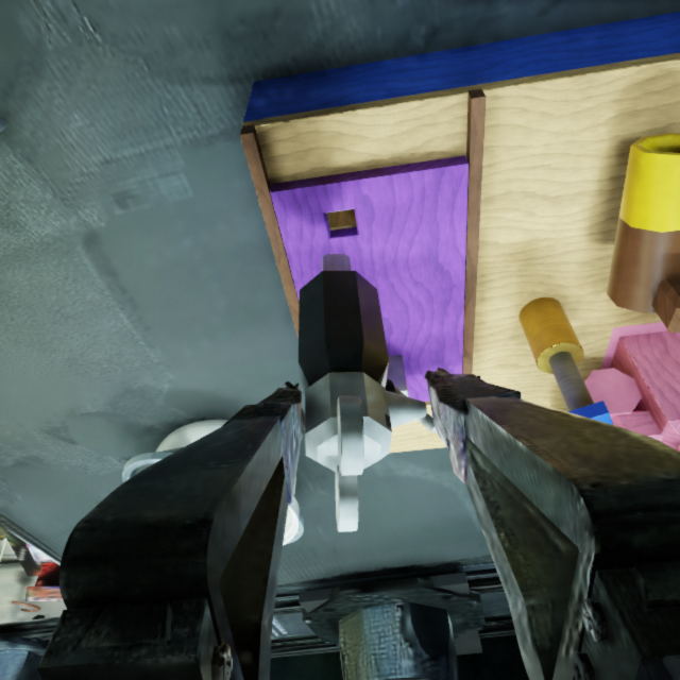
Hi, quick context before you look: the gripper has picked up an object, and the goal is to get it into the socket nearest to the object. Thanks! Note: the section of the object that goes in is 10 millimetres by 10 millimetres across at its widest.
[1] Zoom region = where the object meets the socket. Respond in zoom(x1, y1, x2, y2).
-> zoom(240, 190, 400, 350)
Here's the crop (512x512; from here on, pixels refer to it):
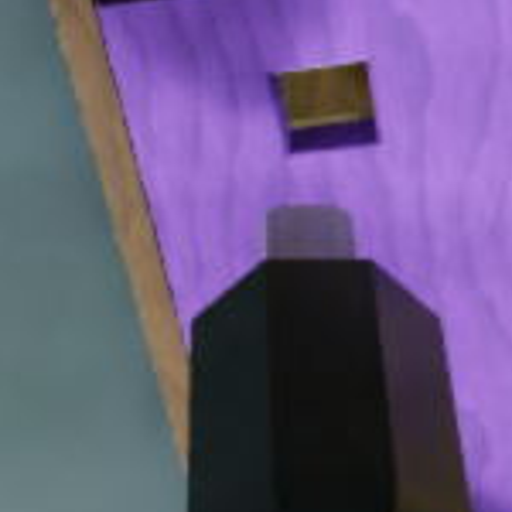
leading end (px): (305, 229)
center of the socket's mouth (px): (327, 110)
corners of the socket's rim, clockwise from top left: (271, 75), (368, 62), (380, 144), (287, 157)
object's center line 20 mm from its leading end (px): (313, 335)
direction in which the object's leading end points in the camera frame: [-0.05, -0.68, 0.74]
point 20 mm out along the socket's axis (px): (331, 208)
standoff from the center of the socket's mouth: 17 mm
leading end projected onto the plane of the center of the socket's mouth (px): (303, 146)
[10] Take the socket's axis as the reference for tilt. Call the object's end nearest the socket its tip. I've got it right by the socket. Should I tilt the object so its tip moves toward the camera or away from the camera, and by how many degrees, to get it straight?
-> Tip toward the camera, 2.4°
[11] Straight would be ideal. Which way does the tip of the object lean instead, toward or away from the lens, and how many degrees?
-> Away from the lens, 2.4°
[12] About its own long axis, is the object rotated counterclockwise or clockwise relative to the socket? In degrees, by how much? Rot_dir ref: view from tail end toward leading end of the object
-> 9.6 degrees clockwise
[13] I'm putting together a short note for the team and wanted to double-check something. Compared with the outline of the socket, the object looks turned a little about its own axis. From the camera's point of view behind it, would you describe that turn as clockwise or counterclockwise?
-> Clockwise
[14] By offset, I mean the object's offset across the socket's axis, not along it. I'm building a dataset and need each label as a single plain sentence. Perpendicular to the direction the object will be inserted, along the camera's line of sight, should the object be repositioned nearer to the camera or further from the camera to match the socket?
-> It should be repositioned nearer to the camera.
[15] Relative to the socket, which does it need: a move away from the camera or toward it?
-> toward
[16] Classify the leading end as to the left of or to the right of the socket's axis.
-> left
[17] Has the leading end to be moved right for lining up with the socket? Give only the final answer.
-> yes
